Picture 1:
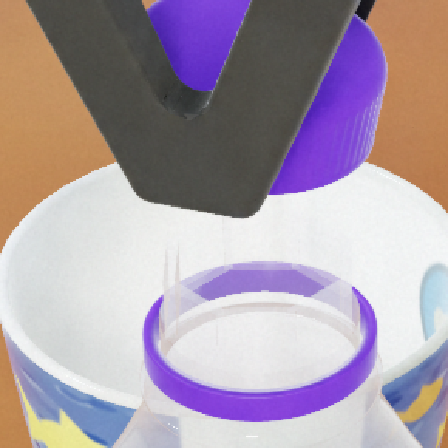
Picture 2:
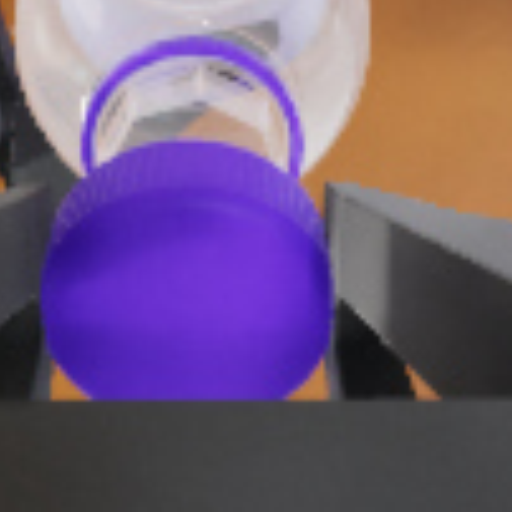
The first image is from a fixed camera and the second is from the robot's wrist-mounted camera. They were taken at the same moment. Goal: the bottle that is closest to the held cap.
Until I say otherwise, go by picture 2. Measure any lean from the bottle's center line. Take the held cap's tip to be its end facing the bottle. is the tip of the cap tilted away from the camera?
no
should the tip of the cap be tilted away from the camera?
yes
